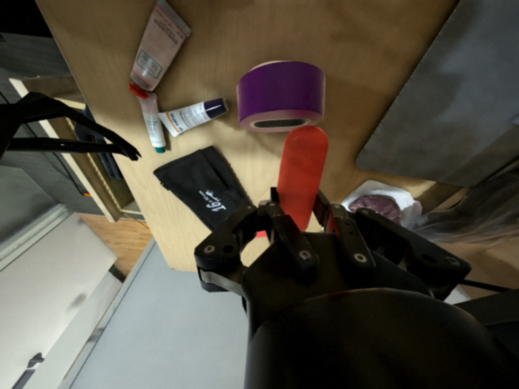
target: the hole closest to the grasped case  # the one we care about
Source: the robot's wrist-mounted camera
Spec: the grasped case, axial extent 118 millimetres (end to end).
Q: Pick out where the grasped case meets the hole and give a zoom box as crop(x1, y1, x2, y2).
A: crop(140, 80, 390, 330)
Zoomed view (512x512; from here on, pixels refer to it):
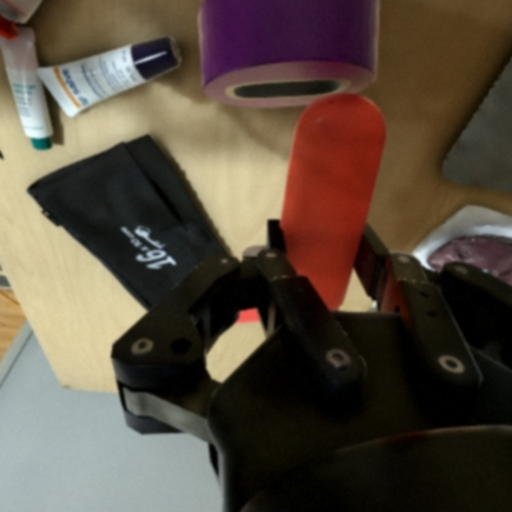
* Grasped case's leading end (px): (346, 95)
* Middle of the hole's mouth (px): (286, 90)
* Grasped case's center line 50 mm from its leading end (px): (324, 207)
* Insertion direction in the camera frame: [-0.04, -0.98, -0.19]
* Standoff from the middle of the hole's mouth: 4 mm
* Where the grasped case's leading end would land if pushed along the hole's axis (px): (347, 82)
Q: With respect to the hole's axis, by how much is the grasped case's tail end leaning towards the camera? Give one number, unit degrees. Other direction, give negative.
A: -26
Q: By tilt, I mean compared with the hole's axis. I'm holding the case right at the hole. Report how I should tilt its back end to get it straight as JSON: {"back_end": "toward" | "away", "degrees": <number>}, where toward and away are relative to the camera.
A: {"back_end": "toward", "degrees": 26}
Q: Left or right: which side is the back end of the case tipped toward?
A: Left
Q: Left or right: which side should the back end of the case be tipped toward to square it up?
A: Right
